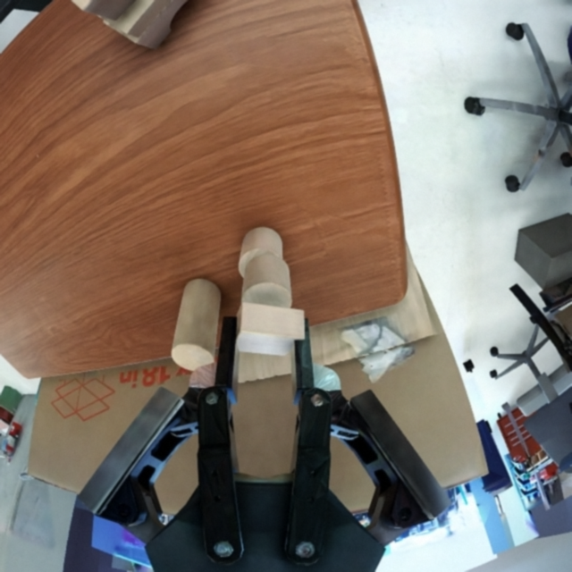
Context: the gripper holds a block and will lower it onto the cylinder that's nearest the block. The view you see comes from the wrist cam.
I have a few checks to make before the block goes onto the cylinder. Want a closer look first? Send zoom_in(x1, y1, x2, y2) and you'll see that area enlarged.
zoom_in(200, 230, 340, 370)
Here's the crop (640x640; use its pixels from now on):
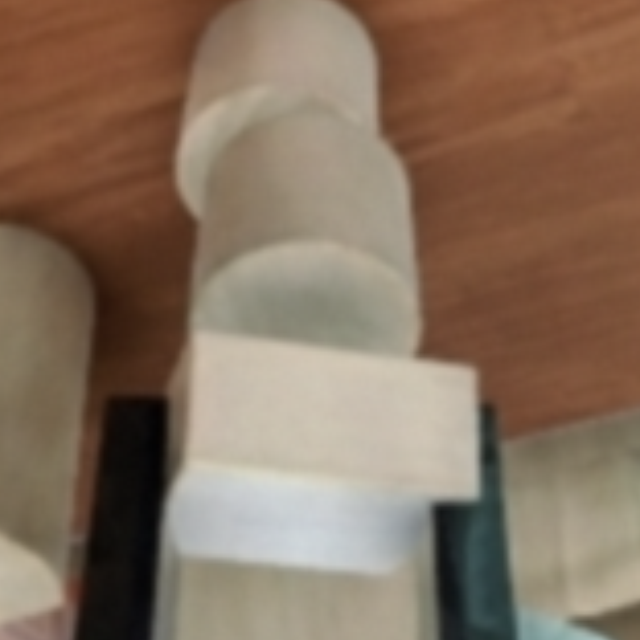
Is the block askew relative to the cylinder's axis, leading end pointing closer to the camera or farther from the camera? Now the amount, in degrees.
23° closer
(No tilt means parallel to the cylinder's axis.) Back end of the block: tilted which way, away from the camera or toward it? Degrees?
Away from the camera, 23°
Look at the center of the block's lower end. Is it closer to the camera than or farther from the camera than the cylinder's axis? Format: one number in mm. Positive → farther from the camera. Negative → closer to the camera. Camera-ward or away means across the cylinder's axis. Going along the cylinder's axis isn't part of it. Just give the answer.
-7
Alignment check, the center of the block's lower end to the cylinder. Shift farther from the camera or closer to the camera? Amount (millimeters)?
7 mm farther
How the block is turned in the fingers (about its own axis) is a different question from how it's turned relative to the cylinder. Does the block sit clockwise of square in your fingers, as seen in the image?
Yes
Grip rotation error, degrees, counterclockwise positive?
-15°
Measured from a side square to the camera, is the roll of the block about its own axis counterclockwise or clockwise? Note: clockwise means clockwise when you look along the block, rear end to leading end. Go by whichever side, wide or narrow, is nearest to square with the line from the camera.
clockwise
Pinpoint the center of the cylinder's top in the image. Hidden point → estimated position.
(304, 337)
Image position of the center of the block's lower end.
(302, 400)
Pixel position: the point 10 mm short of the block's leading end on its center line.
(300, 486)
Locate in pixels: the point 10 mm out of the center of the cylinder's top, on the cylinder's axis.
(303, 393)
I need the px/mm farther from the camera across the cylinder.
6.1
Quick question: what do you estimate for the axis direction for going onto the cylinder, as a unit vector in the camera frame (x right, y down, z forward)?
[-0.04, -0.61, 0.79]
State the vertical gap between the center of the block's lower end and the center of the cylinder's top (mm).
18
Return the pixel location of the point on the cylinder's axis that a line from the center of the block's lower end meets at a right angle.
(302, 444)
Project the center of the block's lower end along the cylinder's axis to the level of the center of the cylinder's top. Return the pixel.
(305, 294)
